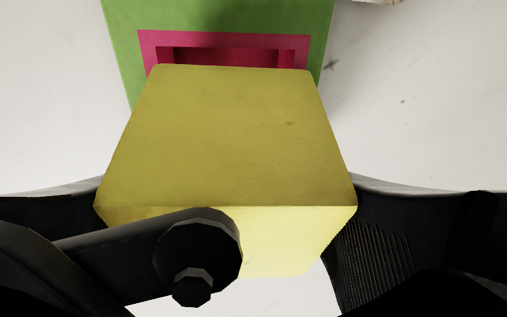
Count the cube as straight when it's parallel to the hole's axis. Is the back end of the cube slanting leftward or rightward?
It slants leftward.
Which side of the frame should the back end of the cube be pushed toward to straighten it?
Right
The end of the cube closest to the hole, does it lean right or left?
It leans right.
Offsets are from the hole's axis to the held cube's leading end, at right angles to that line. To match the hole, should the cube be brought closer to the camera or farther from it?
Closer
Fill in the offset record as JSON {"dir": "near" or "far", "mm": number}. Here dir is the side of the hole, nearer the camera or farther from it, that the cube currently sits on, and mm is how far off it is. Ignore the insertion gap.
{"dir": "far", "mm": 2}
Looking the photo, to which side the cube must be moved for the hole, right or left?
Left
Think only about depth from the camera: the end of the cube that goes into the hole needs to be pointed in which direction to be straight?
Away from the camera
